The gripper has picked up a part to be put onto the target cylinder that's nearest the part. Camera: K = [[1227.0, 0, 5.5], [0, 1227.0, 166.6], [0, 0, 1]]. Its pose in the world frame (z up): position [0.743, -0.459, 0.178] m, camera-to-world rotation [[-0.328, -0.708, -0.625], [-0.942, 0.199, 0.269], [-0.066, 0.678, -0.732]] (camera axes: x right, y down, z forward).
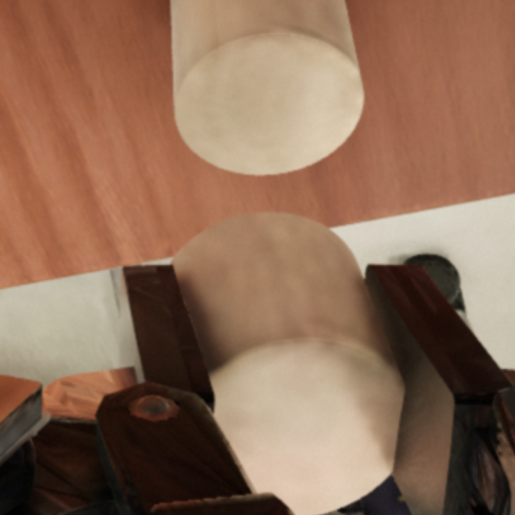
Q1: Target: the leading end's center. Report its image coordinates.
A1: [258, 296]
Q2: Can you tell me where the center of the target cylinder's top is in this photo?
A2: [268, 109]
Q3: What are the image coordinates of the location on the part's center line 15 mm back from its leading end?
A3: [277, 361]
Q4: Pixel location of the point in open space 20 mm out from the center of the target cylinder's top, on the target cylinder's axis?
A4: [280, 199]
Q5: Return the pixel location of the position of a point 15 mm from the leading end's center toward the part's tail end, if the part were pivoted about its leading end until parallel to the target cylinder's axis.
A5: [268, 380]
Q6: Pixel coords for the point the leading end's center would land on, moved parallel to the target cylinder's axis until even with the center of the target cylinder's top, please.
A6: [243, 158]
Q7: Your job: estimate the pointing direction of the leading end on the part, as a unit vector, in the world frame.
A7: [-0.21, 0.13, -0.97]
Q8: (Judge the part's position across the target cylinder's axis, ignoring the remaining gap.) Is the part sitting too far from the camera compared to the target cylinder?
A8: Yes
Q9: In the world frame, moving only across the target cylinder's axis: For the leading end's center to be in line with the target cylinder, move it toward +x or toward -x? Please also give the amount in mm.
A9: 9.2 mm +x
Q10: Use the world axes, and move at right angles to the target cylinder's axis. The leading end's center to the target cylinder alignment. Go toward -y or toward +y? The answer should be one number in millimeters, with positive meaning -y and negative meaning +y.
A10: 5.8
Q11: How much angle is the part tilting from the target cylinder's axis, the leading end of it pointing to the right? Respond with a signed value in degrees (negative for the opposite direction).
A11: -6
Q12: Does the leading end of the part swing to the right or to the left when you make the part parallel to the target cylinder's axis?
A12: Right
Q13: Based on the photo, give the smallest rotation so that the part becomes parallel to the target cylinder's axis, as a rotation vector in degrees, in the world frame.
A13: [-7, -12, 0]
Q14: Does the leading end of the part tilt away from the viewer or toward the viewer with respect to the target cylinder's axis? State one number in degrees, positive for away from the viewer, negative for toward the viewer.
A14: 13
